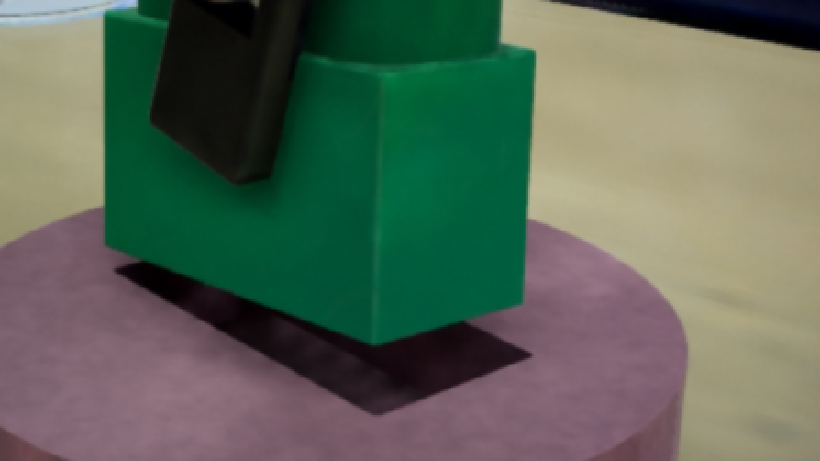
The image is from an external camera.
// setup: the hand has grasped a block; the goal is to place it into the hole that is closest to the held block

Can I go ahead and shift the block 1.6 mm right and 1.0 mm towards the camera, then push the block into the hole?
Not yet. Swing the block's rear end 6° towards the camera, pivoting on its bottom. Then make that move, and push it straight in.
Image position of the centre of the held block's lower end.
(304, 273)
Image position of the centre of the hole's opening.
(314, 310)
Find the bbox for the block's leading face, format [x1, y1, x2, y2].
[101, 214, 526, 347]
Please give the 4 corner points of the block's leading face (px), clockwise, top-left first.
(101, 245), (249, 214), (526, 303), (374, 347)
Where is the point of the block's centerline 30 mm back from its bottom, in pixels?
(309, 80)
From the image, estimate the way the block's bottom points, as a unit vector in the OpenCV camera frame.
[-0.03, 0.97, 0.24]
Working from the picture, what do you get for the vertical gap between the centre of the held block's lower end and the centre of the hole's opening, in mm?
5.8 mm
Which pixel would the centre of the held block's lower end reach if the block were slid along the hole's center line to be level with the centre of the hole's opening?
(303, 307)
